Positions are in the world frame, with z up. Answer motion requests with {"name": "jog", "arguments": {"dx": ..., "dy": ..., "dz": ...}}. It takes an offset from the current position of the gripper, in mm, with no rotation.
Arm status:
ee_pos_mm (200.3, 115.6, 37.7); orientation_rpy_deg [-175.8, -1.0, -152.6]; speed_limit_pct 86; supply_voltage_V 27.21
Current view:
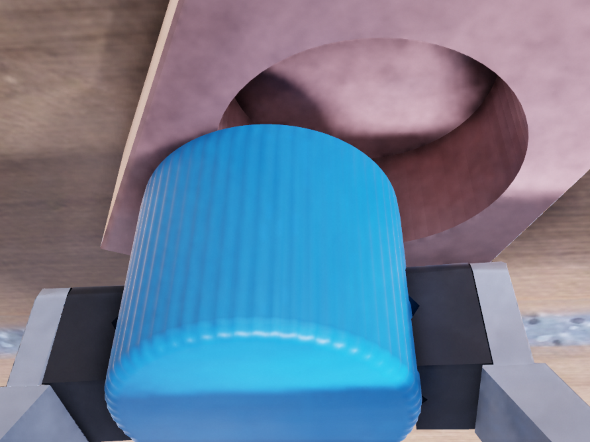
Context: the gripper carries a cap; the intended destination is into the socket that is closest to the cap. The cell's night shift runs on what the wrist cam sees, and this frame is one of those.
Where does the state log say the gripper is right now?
(200.3, 115.6, 37.7)
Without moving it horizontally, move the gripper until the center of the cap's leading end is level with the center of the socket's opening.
{"name": "jog", "arguments": {"dx": 0.0, "dy": 0.0, "dz": -1.9}}
